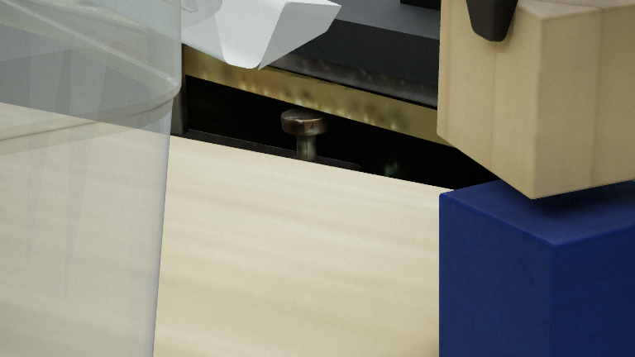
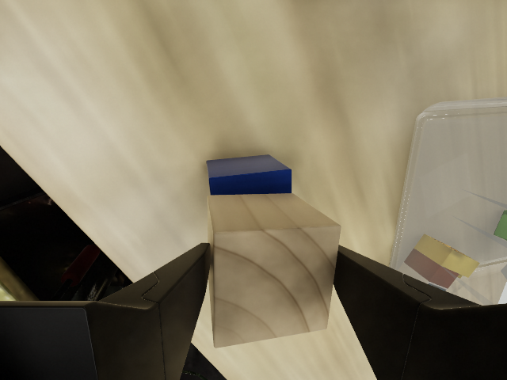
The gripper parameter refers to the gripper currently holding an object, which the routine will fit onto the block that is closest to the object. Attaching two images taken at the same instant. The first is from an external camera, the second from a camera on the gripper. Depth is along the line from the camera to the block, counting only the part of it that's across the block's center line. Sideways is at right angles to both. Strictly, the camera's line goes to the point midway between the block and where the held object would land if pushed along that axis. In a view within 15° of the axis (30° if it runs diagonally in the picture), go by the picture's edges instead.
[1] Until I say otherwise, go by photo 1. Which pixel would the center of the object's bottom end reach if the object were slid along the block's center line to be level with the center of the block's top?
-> x=560, y=187

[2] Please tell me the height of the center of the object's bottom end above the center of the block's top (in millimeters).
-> 10

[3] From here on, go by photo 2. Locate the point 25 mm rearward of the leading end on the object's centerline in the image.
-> x=261, y=255

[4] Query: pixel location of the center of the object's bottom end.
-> x=250, y=234

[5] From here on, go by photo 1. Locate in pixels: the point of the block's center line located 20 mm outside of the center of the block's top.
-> x=570, y=130

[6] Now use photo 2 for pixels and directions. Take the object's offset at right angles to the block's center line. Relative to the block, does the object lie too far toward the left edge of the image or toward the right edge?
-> It lies too far toward the left edge.

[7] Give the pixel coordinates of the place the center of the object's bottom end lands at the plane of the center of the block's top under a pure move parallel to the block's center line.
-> x=247, y=226

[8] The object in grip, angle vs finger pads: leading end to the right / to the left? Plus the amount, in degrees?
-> 11 deg left

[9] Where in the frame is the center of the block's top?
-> x=254, y=212

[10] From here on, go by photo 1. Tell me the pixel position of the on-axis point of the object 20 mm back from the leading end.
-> x=565, y=84

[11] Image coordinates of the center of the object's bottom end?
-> x=561, y=152

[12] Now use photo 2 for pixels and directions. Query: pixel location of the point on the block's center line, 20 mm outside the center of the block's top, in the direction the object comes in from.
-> x=261, y=227

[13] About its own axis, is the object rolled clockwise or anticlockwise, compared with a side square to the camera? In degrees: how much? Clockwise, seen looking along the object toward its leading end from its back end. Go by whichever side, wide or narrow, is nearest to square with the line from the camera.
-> 27 deg clockwise

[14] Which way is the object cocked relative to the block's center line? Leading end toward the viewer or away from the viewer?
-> Away

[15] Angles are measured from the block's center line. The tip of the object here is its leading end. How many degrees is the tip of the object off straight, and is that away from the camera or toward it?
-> 4°, away from the camera

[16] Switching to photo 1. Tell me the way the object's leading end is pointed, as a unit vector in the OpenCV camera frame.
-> [-0.01, 0.92, 0.39]

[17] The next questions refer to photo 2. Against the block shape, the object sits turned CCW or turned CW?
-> CW

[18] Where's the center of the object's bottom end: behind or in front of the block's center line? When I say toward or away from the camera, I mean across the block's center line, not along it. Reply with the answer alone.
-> Behind

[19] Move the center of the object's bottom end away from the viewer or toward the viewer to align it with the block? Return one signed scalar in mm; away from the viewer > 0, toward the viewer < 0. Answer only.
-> -7

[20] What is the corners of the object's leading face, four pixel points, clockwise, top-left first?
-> x=207, y=194, x=293, y=192, x=287, y=268, x=207, y=276

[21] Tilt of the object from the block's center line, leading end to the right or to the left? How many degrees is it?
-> 2 deg left

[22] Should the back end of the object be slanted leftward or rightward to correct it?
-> It should be slanted leftward.

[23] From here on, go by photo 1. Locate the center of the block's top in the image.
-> x=568, y=199

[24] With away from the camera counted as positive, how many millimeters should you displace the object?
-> -10 mm
